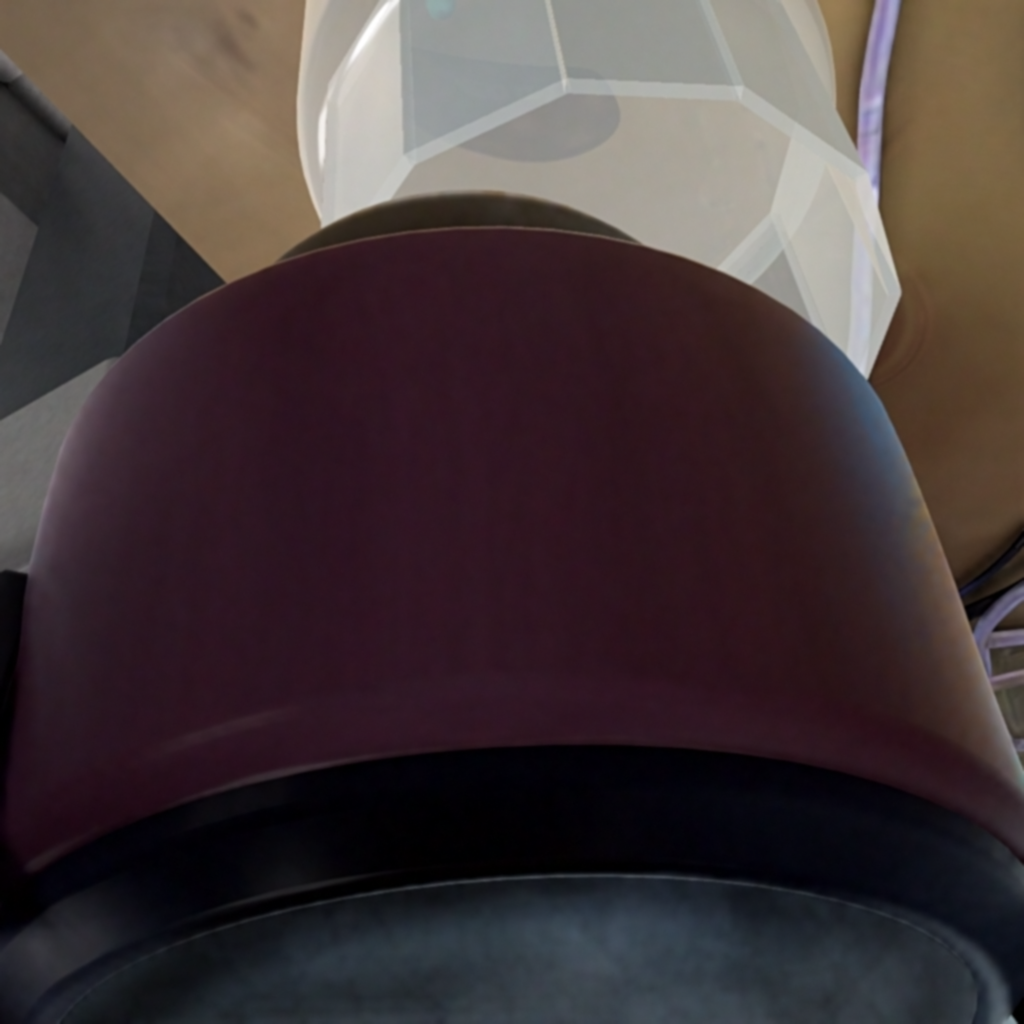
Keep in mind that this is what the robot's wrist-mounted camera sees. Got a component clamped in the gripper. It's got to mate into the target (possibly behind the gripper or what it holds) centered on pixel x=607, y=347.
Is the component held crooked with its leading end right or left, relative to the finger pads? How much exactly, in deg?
left, 0.8 deg

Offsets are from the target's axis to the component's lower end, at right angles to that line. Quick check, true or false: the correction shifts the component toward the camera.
False

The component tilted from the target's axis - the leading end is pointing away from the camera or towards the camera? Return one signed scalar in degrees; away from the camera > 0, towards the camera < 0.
-0.4

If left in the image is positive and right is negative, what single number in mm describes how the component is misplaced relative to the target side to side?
+14.6 mm

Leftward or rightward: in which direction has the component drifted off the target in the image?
Leftward

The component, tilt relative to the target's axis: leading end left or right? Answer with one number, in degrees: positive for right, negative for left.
0.5

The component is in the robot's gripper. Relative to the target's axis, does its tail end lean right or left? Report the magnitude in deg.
left, 0.5 deg
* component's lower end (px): (469, 383)
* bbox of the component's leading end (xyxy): [230, 180, 701, 537]
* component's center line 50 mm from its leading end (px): (500, 855)
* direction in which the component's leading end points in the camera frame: [-0.07, -0.74, 0.67]
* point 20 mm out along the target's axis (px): (635, 481)
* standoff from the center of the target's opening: 9.2 mm
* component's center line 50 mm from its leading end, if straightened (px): (506, 852)
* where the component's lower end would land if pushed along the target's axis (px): (464, 325)
